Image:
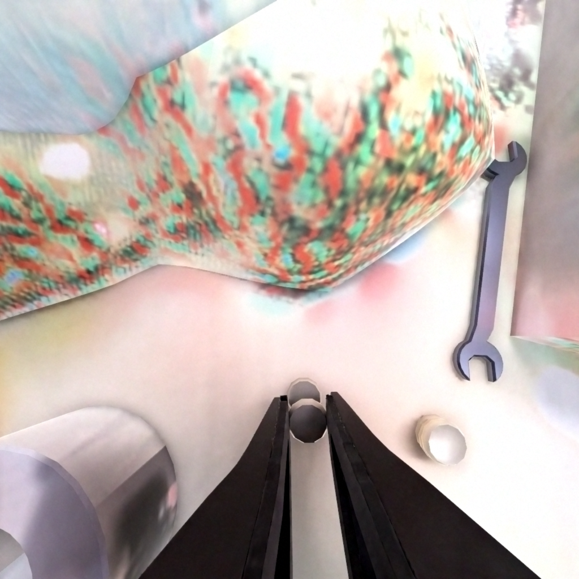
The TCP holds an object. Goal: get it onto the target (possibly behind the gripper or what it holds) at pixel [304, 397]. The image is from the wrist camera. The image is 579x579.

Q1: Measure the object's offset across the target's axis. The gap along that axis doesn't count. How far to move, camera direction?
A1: 5.4 mm toward the camera.
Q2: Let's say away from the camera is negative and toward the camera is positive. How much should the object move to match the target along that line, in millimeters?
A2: +5.4 mm
